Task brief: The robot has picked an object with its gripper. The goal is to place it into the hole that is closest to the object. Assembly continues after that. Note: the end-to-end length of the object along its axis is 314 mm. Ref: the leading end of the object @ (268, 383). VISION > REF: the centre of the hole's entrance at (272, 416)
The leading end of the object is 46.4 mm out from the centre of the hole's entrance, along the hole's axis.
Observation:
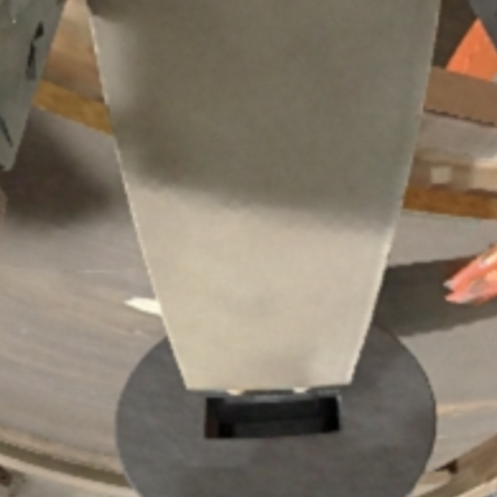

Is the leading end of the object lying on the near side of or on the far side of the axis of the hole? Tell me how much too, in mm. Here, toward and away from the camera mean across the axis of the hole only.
5.4 mm to the near side

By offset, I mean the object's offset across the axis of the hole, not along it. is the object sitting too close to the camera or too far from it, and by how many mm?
too close to the camera, 5.4 mm
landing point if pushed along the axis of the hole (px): (278, 426)

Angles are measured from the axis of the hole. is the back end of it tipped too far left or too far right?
right

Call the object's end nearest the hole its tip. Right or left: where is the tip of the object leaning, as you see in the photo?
left

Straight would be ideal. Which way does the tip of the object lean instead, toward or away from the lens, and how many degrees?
Away from the lens, 5°
